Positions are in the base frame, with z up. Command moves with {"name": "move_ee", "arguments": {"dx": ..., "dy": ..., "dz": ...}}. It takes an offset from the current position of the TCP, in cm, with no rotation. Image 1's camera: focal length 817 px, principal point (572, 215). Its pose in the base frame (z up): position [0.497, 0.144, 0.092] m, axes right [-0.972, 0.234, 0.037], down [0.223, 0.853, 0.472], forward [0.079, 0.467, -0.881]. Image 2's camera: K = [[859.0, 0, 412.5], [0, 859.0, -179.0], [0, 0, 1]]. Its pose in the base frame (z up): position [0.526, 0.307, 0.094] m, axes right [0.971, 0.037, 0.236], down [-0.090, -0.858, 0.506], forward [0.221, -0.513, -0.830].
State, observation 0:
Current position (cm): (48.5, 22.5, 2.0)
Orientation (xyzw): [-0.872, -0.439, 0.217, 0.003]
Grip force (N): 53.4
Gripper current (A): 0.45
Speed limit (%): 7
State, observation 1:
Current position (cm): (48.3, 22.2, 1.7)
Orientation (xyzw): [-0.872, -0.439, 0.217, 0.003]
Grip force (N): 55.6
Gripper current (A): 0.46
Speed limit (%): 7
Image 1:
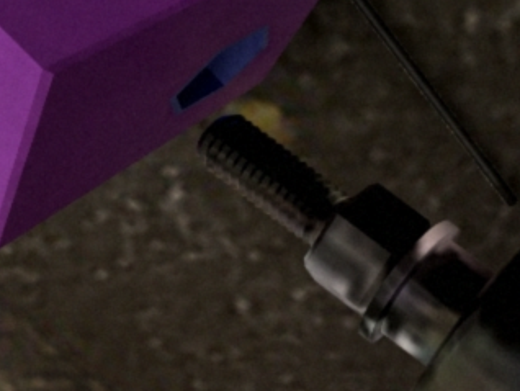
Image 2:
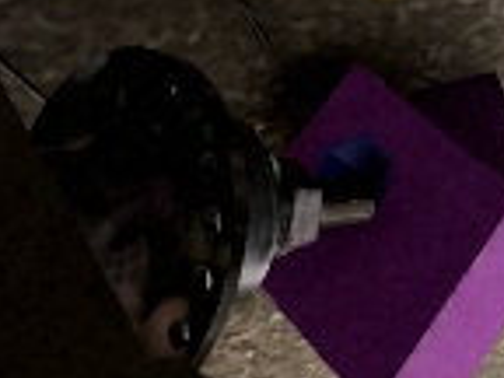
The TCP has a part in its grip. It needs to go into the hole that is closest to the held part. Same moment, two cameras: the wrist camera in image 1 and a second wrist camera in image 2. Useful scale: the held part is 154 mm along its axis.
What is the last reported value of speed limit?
7%
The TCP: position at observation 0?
(48.5, 22.5, 2.0)
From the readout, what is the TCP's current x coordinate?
48.3
